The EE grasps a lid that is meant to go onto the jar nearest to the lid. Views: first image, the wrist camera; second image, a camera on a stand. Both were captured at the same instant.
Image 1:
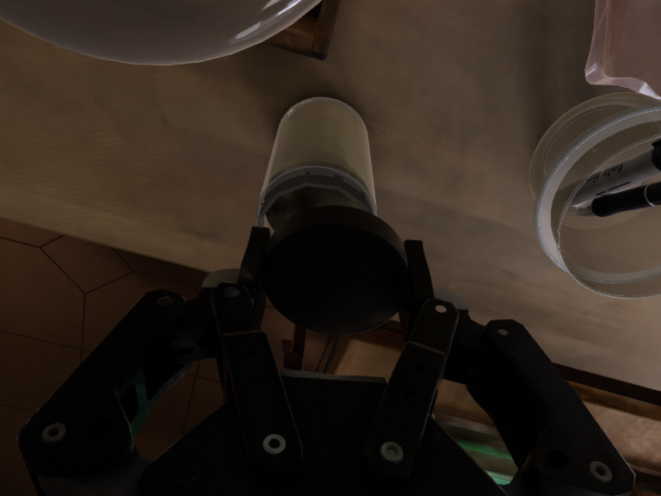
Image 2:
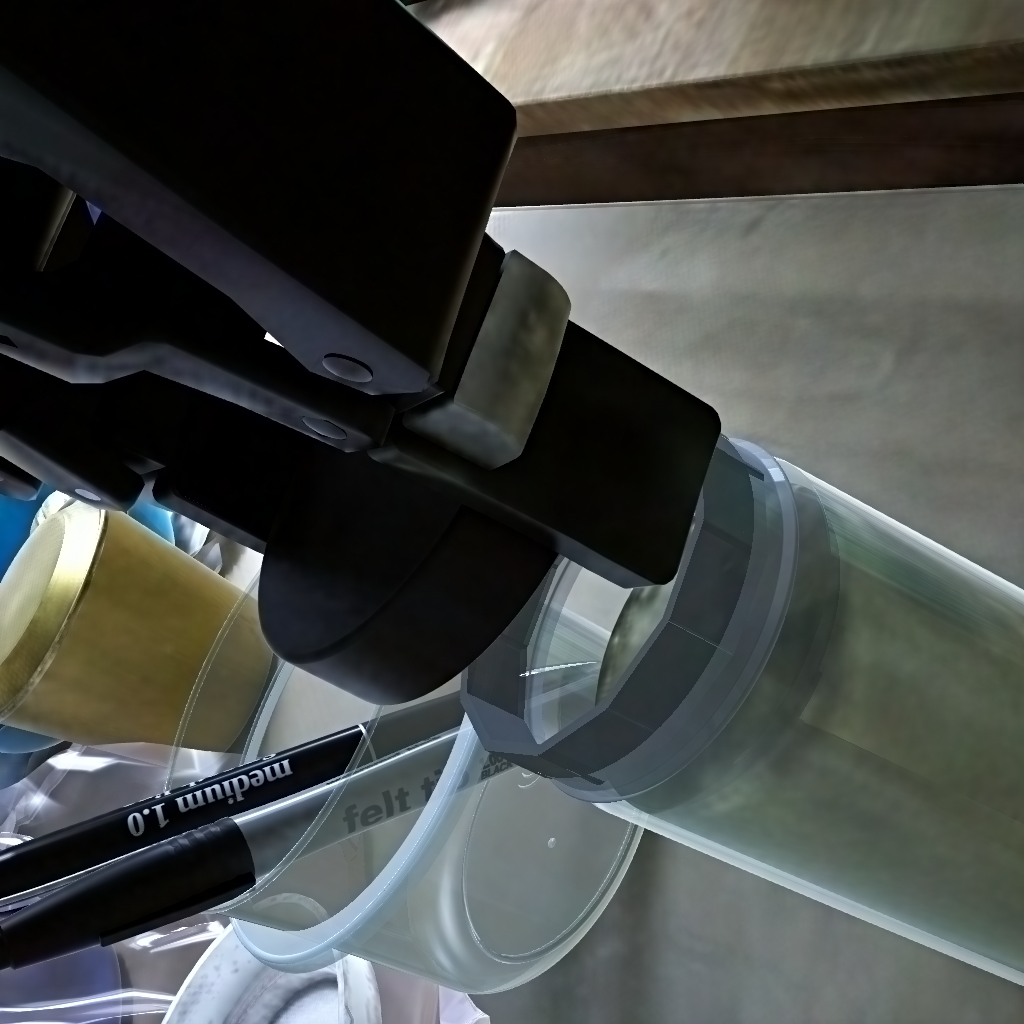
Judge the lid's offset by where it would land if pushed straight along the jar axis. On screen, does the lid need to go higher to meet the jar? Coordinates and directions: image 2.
No
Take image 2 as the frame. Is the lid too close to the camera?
No.
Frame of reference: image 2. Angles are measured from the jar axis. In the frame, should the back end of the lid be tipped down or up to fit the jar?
down
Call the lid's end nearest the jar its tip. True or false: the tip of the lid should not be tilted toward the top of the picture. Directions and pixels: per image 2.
False
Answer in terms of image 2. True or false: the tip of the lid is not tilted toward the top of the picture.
True
